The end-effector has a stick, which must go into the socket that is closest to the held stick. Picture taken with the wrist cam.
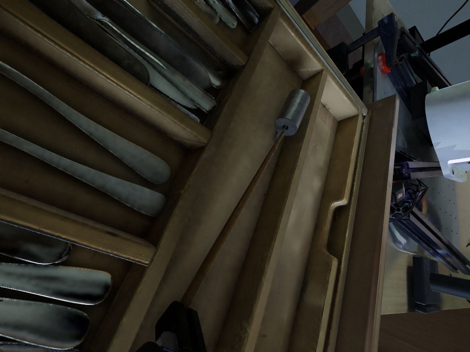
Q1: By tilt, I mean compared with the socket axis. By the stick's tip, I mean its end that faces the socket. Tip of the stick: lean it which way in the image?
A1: Left
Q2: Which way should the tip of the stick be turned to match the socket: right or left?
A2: Left
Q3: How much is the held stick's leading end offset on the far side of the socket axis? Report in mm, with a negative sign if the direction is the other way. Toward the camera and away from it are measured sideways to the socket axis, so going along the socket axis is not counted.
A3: 4
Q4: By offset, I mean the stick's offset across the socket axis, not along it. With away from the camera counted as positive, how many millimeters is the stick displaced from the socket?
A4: 4 mm
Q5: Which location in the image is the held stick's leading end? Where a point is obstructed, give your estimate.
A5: [283, 131]
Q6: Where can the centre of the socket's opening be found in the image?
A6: [285, 127]
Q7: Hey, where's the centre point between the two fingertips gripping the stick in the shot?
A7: [177, 316]
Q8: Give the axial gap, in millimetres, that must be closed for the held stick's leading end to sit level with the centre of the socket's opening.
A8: 3 mm
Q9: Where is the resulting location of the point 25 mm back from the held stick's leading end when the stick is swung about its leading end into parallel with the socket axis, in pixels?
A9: [275, 149]
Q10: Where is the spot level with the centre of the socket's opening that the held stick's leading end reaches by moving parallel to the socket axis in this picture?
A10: [284, 129]
